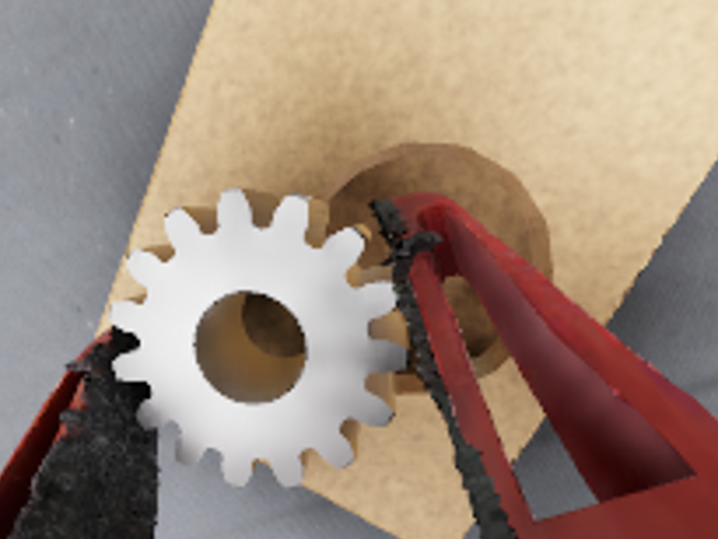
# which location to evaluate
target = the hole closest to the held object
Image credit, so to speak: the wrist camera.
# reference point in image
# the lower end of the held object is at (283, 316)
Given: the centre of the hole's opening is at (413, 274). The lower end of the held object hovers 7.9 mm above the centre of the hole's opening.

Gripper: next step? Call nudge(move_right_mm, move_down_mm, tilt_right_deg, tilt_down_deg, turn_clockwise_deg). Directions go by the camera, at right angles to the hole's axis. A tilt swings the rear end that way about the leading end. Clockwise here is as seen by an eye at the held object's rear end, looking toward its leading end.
nudge(22.4, -7.4, -2, -2, 0)
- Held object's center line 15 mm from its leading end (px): (265, 333)
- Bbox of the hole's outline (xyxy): [291, 141, 553, 394]
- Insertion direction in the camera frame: [0.26, -0.19, 0.95]
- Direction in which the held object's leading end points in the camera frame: [0.22, -0.23, 0.95]
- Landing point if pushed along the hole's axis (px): (292, 310)
